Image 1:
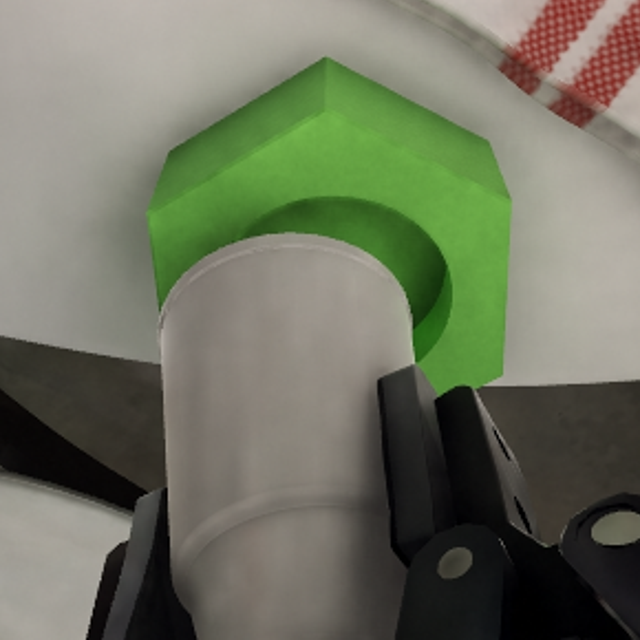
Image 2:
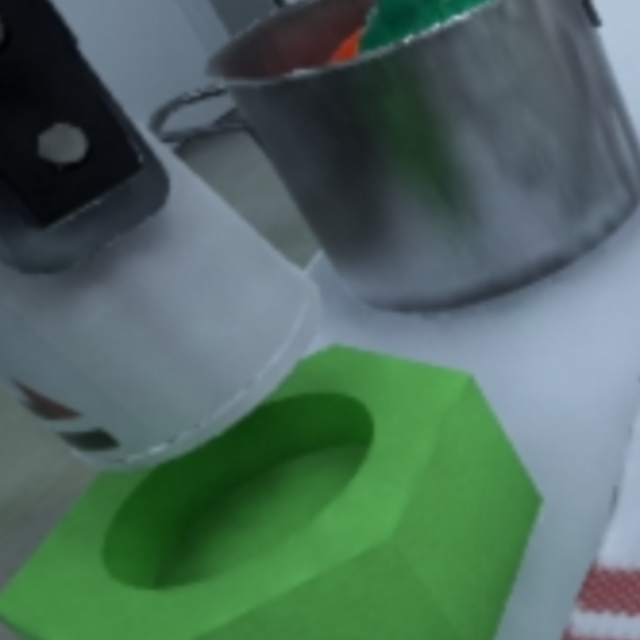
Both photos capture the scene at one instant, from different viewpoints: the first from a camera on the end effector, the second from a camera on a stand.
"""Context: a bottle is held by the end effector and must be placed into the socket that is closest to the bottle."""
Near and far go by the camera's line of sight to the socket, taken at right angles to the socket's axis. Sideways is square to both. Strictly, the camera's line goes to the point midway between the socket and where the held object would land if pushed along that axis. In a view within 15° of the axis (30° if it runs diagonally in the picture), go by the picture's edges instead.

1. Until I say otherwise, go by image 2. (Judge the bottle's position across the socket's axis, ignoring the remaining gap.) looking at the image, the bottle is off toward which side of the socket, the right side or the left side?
the right side

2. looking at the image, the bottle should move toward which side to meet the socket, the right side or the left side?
the left side

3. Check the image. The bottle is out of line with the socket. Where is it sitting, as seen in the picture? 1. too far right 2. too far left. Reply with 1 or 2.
1

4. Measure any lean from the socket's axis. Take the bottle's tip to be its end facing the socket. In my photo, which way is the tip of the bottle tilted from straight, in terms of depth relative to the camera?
Away from the camera

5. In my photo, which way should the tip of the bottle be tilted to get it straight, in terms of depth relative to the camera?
Toward the camera

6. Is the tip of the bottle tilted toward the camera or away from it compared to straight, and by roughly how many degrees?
Away from the camera, 3°

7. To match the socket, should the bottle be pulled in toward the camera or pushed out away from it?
Pulled in

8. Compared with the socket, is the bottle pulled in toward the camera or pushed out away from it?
Pushed out

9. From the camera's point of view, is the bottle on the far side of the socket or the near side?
The far side

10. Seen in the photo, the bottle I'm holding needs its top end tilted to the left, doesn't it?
No

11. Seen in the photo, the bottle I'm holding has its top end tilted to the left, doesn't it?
Yes
